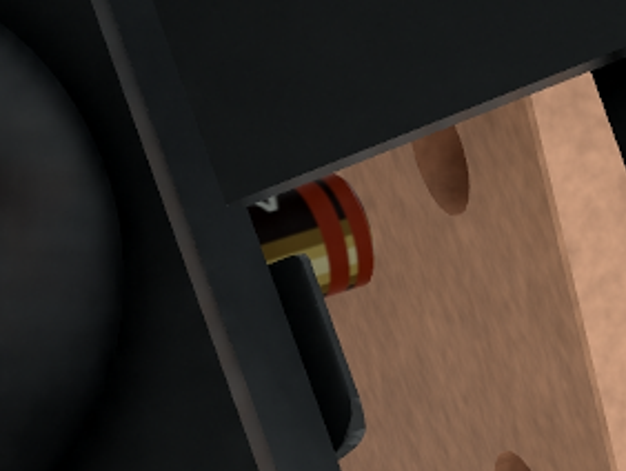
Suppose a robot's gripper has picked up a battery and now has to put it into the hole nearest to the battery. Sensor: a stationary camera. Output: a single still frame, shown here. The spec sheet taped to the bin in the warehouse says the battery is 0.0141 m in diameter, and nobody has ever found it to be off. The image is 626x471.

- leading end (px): (353, 227)
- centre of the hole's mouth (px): (438, 153)
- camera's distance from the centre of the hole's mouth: 44.3 cm
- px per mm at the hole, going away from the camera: 3.0
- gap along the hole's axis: 14.8 mm
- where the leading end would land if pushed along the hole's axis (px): (461, 193)
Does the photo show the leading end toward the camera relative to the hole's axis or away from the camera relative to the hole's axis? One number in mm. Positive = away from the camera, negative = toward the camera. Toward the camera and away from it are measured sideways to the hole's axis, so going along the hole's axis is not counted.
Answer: -3.3
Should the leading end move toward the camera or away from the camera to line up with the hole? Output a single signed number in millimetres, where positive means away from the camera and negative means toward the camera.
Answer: 3.3
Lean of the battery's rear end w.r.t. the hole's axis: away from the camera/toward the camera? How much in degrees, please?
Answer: away, 1°
